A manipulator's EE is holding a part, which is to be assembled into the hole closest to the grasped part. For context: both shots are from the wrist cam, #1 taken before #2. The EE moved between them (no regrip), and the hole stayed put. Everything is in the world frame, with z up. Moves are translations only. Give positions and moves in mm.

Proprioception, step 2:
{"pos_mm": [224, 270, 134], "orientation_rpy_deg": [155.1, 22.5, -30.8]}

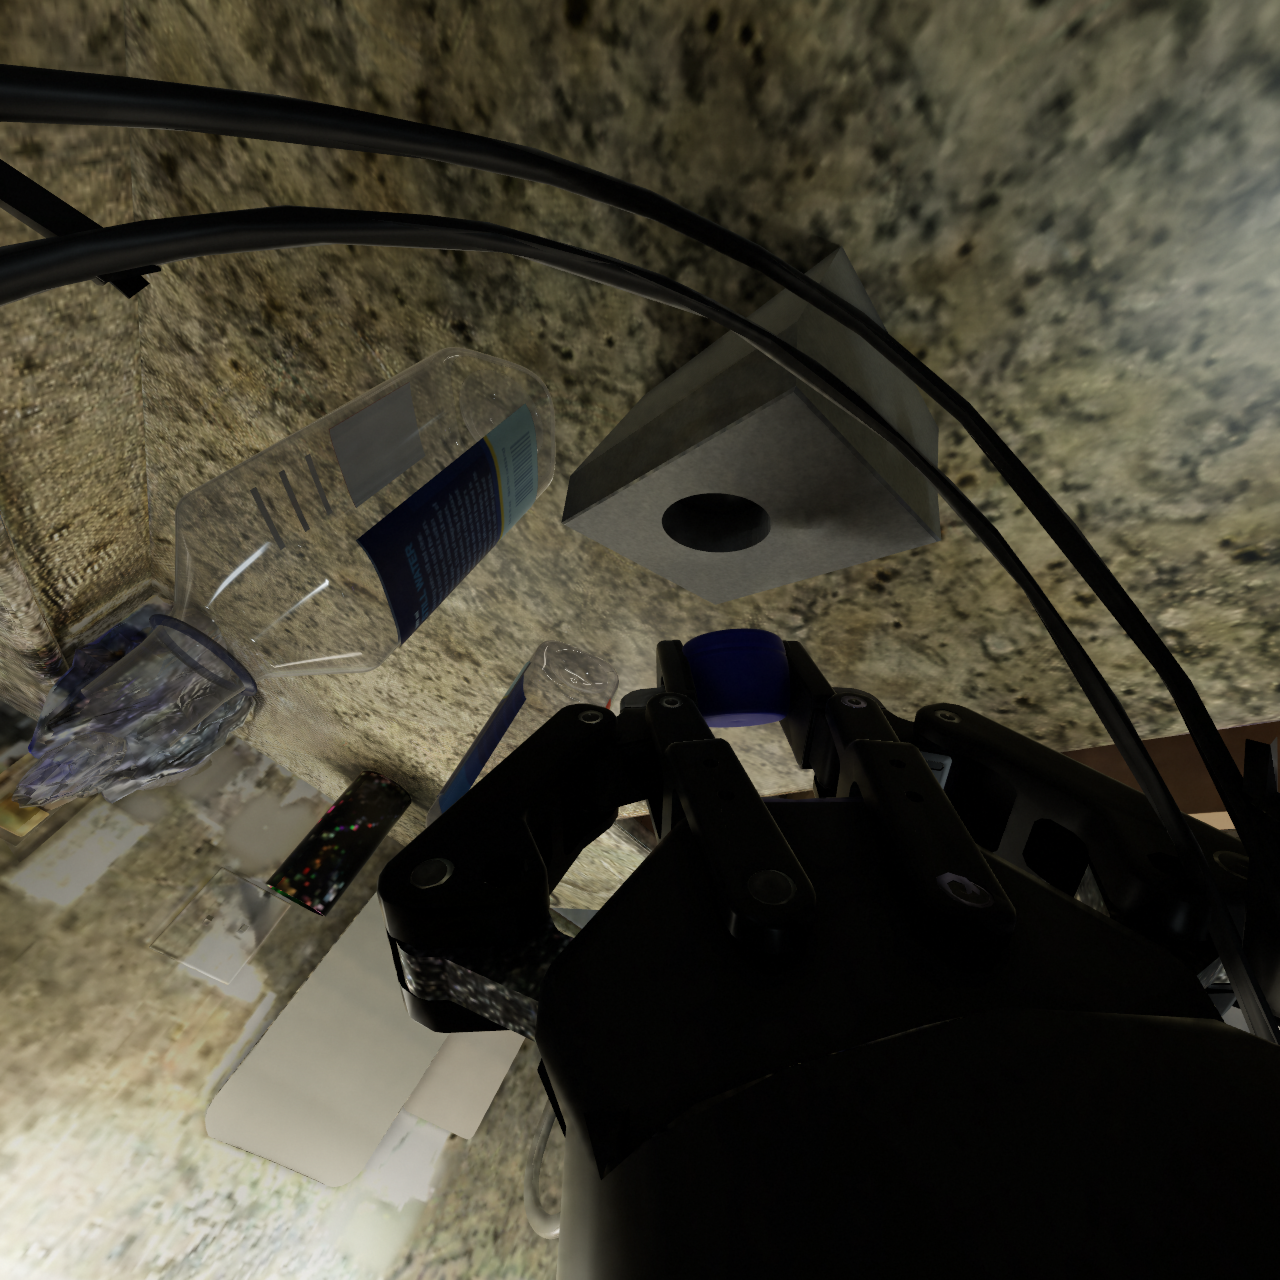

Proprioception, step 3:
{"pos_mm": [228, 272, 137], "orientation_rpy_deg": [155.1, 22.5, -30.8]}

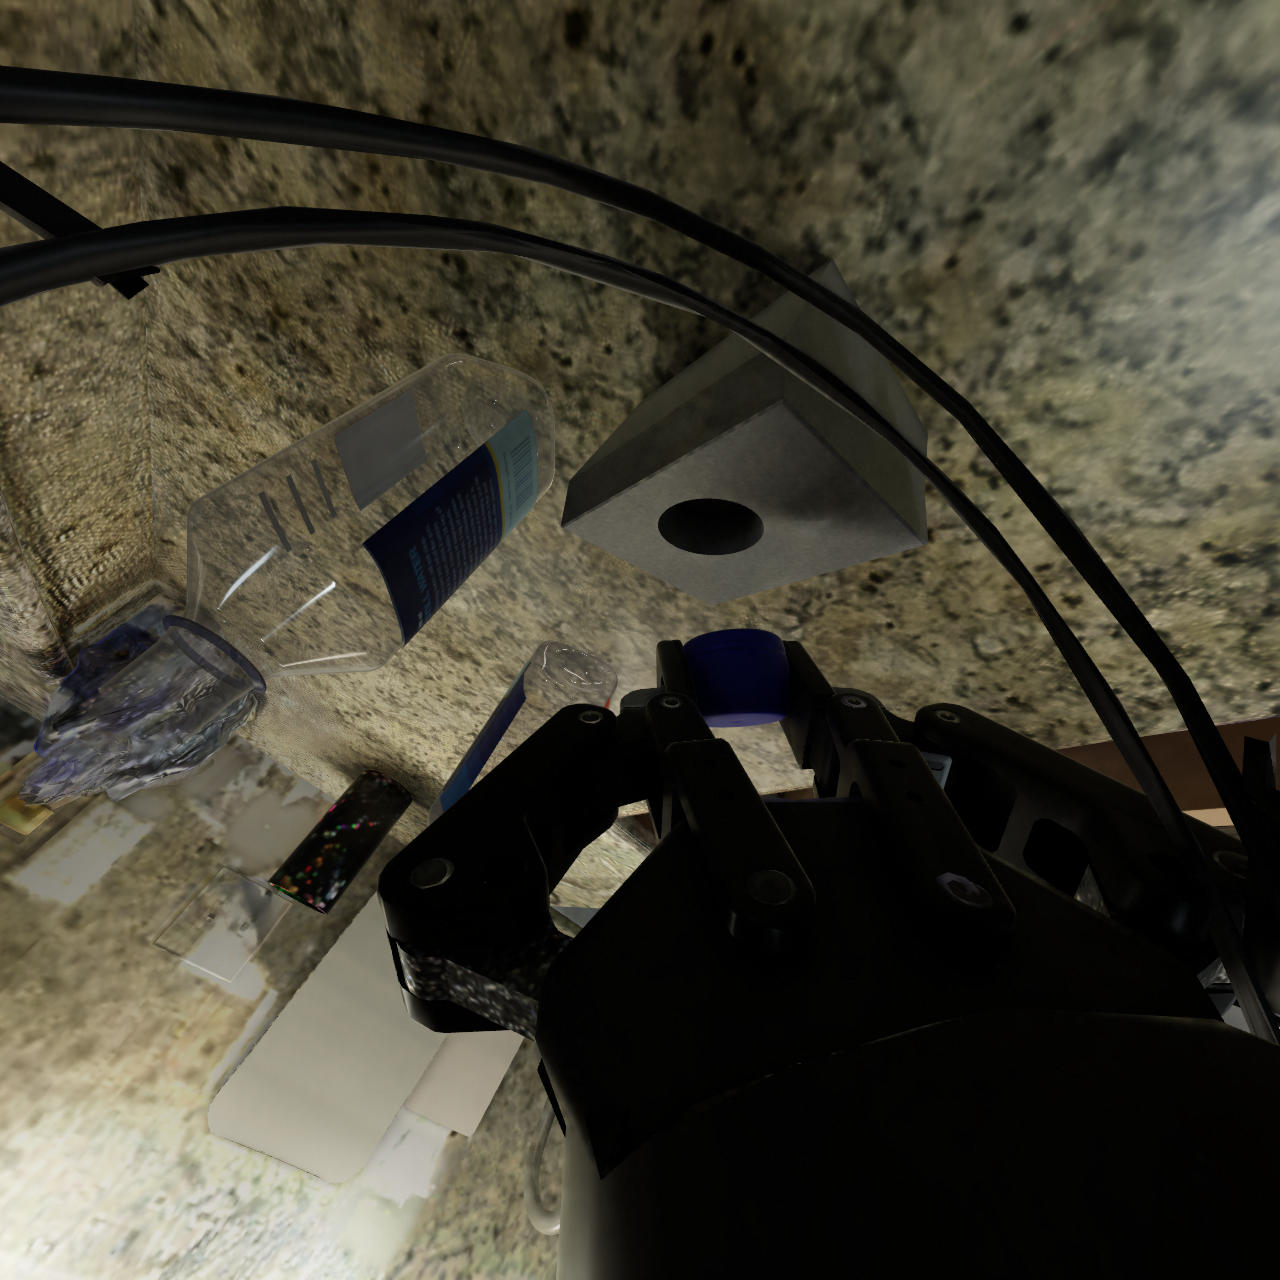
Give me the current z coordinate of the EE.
137 mm
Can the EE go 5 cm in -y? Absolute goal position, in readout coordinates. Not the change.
[228, 222, 137]
